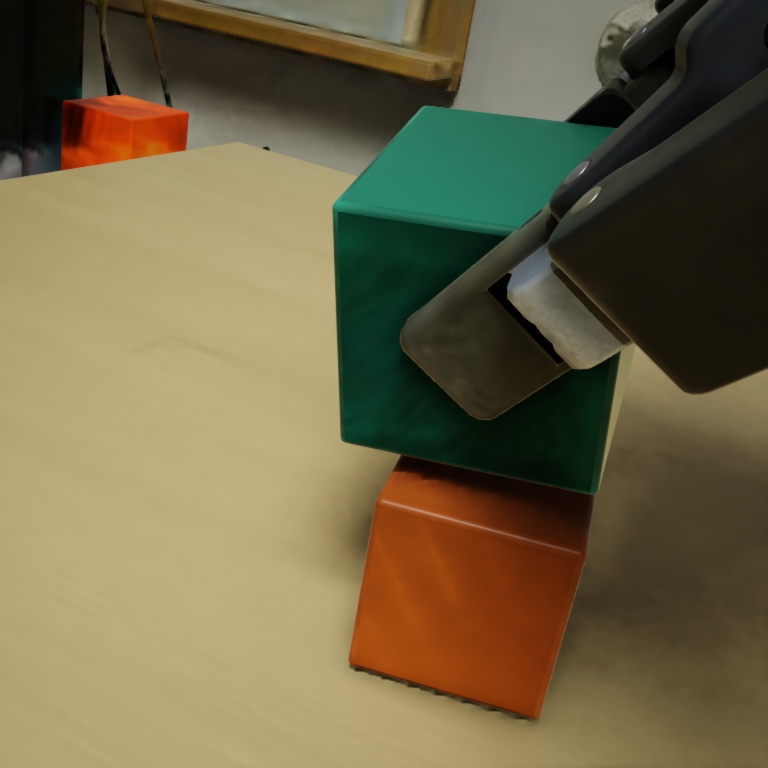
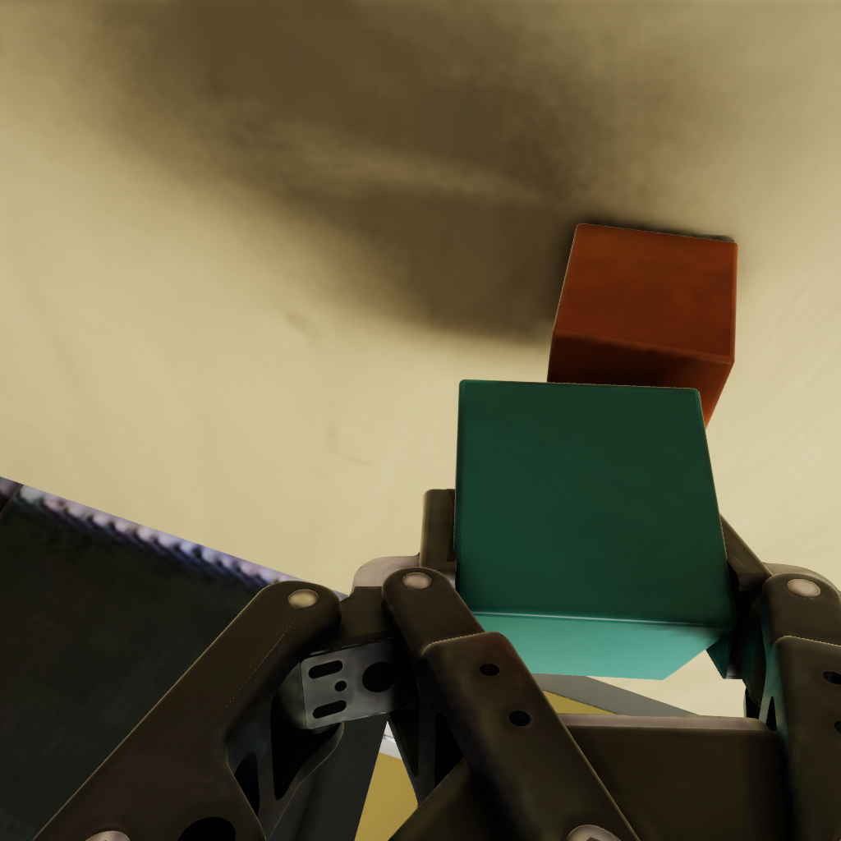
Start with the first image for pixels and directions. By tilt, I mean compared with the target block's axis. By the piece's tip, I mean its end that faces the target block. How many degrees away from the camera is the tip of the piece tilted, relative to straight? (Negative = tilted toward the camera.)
11°
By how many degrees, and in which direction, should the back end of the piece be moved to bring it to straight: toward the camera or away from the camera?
11°, away from the camera
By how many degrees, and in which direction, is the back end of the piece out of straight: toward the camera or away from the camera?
11°, toward the camera
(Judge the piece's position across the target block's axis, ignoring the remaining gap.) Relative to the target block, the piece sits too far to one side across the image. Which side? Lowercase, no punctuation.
left
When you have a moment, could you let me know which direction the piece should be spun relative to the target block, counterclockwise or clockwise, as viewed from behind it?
Counterclockwise
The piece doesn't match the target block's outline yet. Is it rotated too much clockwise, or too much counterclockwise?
It's rotated too much clockwise.
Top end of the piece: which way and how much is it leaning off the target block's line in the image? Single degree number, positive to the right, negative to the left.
-6°
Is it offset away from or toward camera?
Away
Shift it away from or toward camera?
Toward
